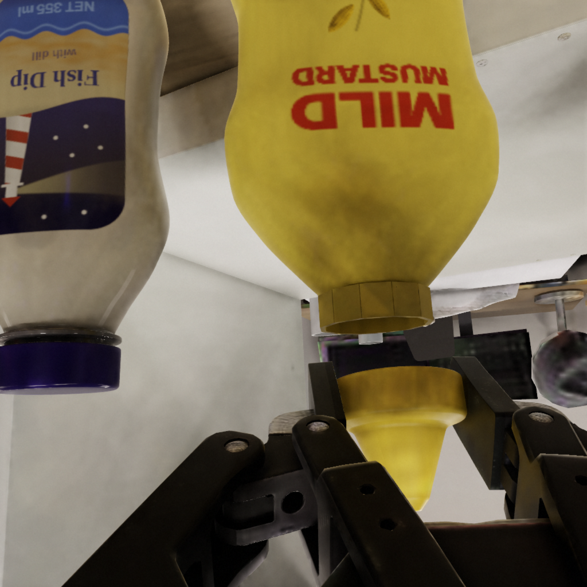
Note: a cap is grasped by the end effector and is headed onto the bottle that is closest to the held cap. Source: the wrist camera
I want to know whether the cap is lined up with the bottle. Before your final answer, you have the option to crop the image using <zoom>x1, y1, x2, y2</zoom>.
<zoom>260, 240, 540, 520</zoom>
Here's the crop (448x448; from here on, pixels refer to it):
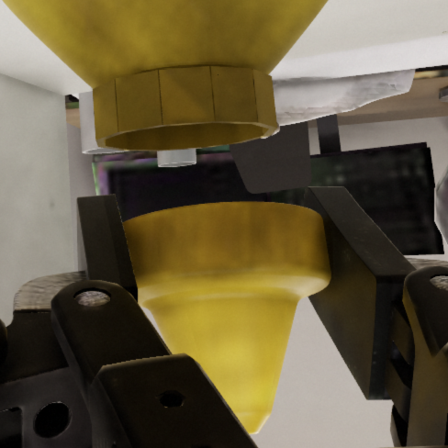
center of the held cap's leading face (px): (214, 228)
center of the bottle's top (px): (184, 138)
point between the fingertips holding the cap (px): (207, 236)
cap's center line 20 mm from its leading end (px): (226, 341)
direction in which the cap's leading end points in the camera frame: [-0.03, -0.92, 0.39]
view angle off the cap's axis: 77°
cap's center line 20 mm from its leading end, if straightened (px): (225, 341)
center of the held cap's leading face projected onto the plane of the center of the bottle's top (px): (206, 142)

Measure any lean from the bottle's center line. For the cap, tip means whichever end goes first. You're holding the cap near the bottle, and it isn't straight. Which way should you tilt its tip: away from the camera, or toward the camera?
toward

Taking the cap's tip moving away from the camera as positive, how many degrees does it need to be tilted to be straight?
-10°

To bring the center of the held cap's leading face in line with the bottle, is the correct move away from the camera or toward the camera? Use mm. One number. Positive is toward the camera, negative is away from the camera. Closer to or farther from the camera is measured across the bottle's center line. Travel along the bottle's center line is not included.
8

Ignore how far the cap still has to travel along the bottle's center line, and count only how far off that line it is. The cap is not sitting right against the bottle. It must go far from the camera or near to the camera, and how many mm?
Near to the camera, by 8 mm.

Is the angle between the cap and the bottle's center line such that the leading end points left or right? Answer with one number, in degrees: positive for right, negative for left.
-1

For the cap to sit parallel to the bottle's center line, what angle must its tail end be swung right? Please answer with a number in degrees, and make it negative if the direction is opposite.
-1
